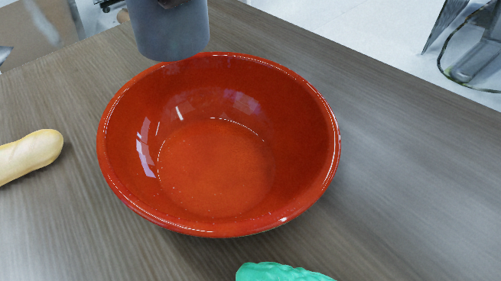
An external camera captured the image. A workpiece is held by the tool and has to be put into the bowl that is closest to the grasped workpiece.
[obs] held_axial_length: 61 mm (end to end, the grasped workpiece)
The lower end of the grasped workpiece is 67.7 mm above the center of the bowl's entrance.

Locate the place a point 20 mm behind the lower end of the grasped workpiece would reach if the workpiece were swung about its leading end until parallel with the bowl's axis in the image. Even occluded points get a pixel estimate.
(167, 10)
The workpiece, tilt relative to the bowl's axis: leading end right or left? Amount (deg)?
left, 1°
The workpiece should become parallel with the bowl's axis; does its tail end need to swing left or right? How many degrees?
left, 1°
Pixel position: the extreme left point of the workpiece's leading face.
(136, 45)
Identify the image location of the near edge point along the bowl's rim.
(227, 223)
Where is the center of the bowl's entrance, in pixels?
(207, 116)
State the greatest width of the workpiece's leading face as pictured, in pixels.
73 px
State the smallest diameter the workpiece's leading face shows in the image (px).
39 px
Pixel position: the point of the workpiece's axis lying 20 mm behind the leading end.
(168, 10)
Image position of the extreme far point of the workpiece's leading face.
(171, 22)
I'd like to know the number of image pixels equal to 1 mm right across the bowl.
1.5
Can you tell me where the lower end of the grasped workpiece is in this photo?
(172, 40)
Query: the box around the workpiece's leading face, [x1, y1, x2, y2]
[137, 22, 209, 62]
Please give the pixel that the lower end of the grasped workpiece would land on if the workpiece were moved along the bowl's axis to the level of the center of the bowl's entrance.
(186, 121)
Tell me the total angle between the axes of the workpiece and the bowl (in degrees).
1°
